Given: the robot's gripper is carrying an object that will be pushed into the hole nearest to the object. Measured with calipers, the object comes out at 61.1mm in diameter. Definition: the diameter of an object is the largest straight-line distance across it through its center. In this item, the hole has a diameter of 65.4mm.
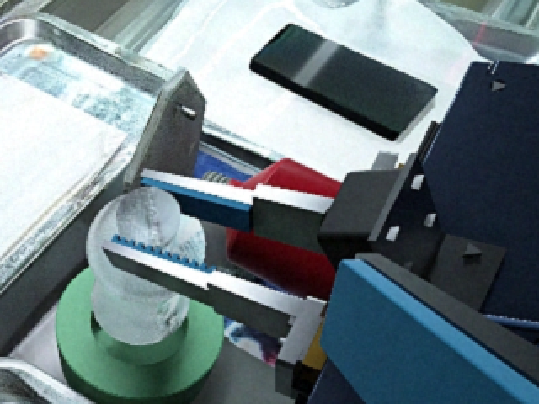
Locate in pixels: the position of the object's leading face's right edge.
[189, 302]
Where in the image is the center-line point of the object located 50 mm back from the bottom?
[143, 268]
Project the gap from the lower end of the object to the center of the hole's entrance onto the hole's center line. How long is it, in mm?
27.2 mm
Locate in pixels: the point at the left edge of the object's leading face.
[91, 291]
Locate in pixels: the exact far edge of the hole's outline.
[144, 280]
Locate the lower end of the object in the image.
[140, 297]
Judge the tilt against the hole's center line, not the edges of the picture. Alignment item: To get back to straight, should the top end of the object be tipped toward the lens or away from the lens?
The top end should be tipped 16° away from the lens.
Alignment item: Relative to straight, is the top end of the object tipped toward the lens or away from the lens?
The top end is tipped 16° toward the lens.
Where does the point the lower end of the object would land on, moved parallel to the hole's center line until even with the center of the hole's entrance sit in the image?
[137, 319]
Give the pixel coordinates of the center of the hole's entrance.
[139, 321]
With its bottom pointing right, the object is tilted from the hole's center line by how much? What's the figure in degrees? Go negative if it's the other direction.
0
